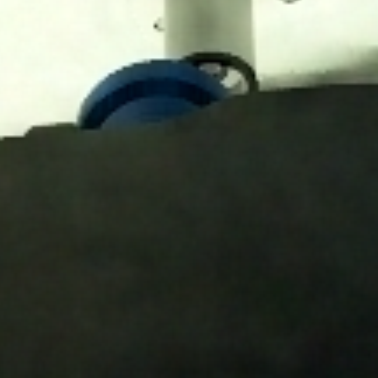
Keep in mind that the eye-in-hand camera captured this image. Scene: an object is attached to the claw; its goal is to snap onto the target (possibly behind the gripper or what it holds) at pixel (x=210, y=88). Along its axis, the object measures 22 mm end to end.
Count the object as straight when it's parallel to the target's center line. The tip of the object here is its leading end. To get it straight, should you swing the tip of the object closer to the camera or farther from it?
closer
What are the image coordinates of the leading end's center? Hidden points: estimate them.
[160, 132]
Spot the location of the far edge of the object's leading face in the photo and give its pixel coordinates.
[161, 207]
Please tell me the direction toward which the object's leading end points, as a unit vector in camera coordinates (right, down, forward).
[-0.03, -0.38, 0.92]
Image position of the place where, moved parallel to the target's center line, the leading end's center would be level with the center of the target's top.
[160, 90]
